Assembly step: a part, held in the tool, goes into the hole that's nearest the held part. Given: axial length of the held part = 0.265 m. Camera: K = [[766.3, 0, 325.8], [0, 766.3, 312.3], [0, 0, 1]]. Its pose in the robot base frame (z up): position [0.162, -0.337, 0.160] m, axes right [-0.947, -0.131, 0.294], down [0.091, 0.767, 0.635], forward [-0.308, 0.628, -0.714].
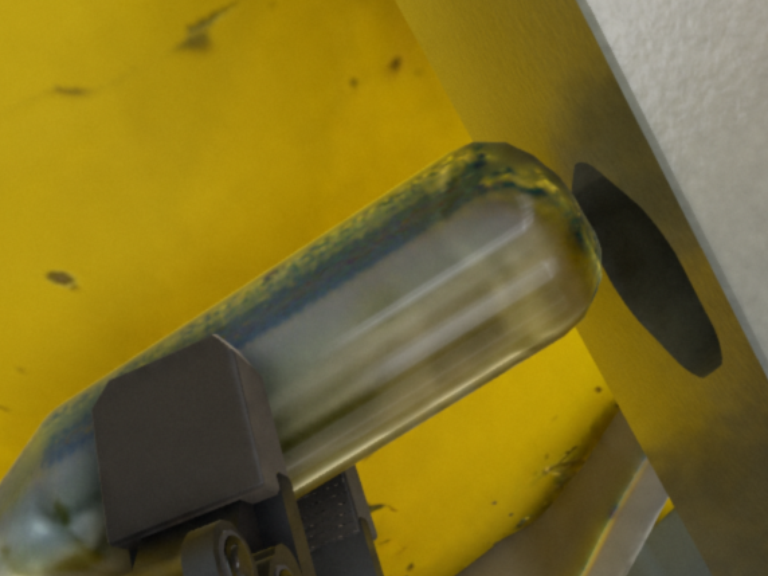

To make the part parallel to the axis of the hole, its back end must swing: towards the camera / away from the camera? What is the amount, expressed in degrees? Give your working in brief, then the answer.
Leading end at (567, 207)
50 mm back along its center line: (243, 412)
If it were straight, that would be at (237, 400)
The difference has a component of 0.6 px towards the camera
At about 1.94 px/mm, that's 0.6 / 1.94 = 0.3 mm
Its back end leans asin(0.3 / 50) = 0° that way
So: 0°
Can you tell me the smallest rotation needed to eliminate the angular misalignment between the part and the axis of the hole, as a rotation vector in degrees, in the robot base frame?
[-1, 1, -1]
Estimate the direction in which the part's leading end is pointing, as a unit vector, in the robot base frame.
[-0.82, -0.58, -0.03]
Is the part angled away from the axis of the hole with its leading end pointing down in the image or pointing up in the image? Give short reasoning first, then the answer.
Leading end at (567, 207)
50 mm back along its center line: (243, 412)
If it were straight, that would be at (237, 400)
The difference has a component of 12.7 px down in the image
At about 7.45 px/mm, that's 12.7 / 7.45 = 1.7 mm
Its back end leans asin(1.7 / 50) = 2° that way, so its leading end points up in the image
So: up
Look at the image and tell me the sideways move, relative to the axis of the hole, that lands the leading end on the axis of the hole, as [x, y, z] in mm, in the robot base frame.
[-1.2, 1.8, 12.8]
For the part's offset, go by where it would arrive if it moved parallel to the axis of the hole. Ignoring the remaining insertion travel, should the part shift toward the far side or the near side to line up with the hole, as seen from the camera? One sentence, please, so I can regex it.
It should shift toward the near side.
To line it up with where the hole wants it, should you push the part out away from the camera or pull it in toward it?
Pull in
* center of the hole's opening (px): (638, 271)
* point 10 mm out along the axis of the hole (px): (563, 314)
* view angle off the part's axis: 76°
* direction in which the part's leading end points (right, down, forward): [0.84, -0.54, -0.09]
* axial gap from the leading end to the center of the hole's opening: 1.5 mm
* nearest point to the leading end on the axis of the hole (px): (627, 277)
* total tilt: 2°
